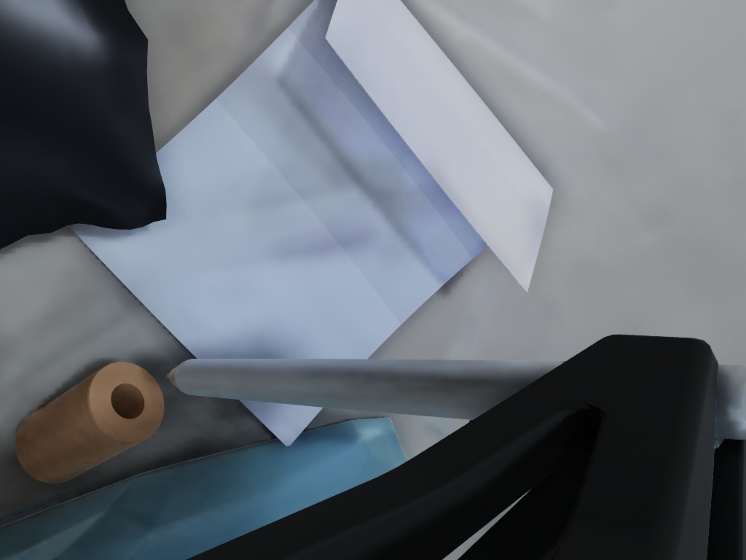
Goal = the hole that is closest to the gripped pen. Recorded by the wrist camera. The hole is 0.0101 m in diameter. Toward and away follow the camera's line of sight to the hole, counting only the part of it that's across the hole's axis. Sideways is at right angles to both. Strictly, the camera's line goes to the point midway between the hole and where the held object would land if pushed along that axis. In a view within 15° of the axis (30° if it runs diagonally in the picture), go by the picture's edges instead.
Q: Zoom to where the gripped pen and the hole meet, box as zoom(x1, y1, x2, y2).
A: zoom(50, 280, 330, 560)
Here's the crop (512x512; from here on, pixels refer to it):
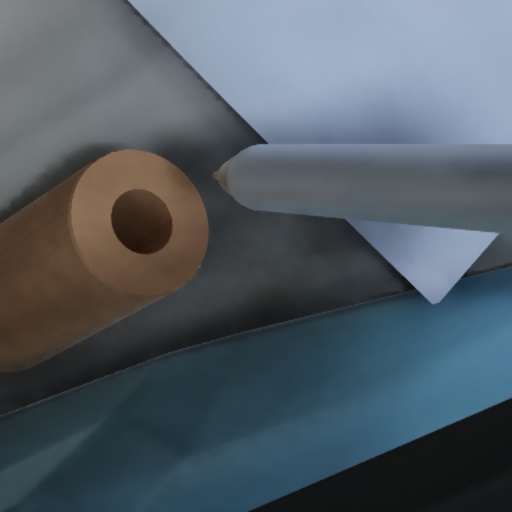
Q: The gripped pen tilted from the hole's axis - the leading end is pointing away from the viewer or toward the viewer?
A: away
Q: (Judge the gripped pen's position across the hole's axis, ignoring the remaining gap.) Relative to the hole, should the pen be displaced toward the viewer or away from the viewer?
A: Away from the viewer
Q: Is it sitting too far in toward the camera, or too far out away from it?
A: Too far in toward the camera
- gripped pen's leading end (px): (215, 175)
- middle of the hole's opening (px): (142, 221)
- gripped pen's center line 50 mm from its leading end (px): (427, 186)
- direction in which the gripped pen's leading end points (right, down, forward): [-0.65, 0.06, 0.76]
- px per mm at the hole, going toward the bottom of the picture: 6.7
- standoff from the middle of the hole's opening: 30.8 mm
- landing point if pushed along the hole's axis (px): (100, 244)
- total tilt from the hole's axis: 21°
